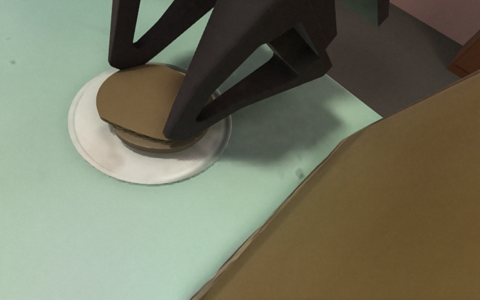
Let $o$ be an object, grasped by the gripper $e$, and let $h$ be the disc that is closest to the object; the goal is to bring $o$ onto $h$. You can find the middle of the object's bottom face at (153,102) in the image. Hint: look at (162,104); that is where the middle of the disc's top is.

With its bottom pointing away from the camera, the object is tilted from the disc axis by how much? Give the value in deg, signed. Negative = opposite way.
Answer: +1
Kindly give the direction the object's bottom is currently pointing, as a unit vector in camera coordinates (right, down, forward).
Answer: [-0.22, 0.54, 0.81]
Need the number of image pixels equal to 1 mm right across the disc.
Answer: 1.9
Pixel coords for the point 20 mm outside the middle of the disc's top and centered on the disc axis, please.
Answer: (161,75)
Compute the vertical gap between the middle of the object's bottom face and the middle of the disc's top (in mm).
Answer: 2
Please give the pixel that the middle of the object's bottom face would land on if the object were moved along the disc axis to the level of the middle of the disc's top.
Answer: (153,104)
